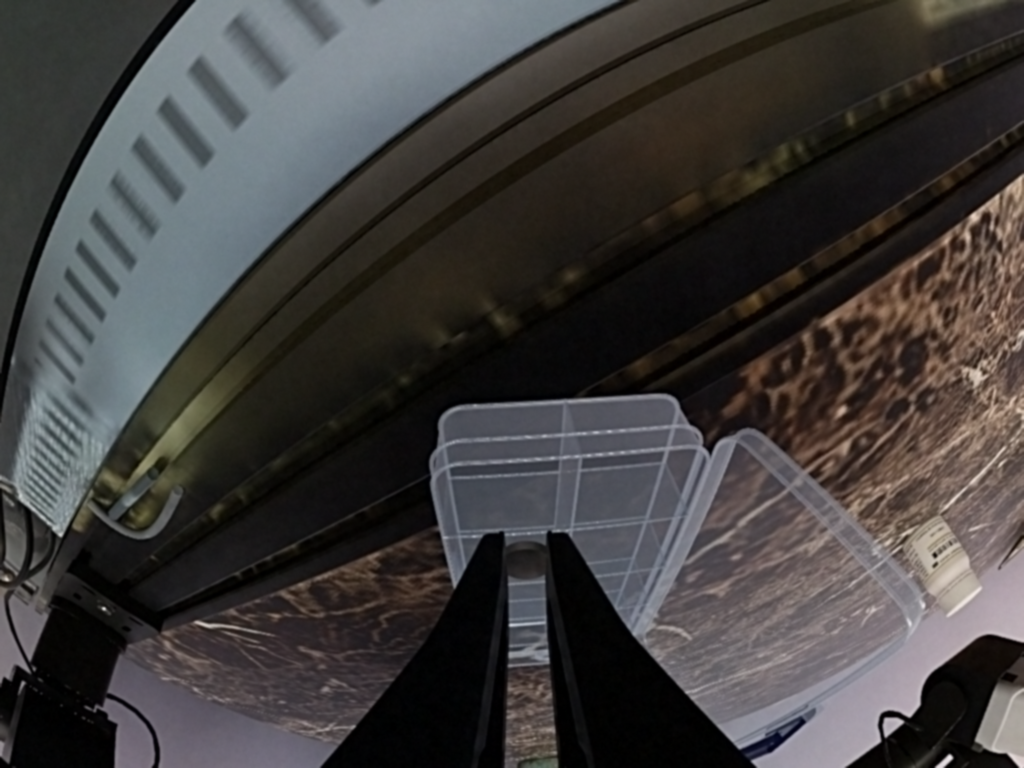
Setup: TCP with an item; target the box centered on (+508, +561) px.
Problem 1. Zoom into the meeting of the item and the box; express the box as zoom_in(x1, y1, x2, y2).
zoom_in(400, 410, 670, 680)
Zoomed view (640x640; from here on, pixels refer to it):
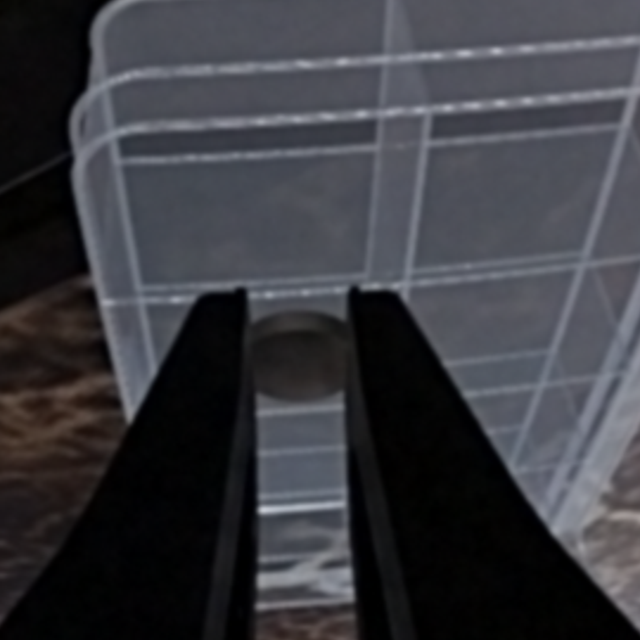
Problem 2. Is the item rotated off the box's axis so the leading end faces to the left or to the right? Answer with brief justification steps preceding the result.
Leading end at (299, 337)
10 mm back along its center line: (300, 420)
If it were straight, that would be at (307, 425)
The difference has a component of 7.4 px to the left
At about 10.86 px/mm, that's 7.4 / 10.86 = 0.7 mm
Its tail end leans asin(0.7 / 10) = 4° that way, so its leading end points to the right
=> Right
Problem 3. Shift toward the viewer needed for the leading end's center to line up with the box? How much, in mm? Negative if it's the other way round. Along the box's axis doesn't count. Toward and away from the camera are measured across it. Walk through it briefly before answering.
Leading end at (299, 337), box at (257, 359)
Gap along the axis ≈ 5.2 mm
Pushed straight in, it lands at (294, 296)
Its miss has a component of 60.1 px toward the viewer
Scale that way ≈ 5.16 px/mm
Offset = 60.1 / 5.16 = 11.6 mm
=> -11.6
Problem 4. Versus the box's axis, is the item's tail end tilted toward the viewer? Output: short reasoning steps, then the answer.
If it were straight, the item would be seen about 57° from end-on
It's seen about 52° from end-on
Its tail end leans 57 - 52 = 5° toward the viewer, so its leading end points away from the viewer
=> Yes
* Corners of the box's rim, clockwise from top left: (107, 303), (401, 286), (385, 402), (133, 417)
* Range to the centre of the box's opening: 11.9 cm
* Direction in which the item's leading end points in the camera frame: [0.01, -0.51, 0.86]
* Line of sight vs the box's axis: 58 deg
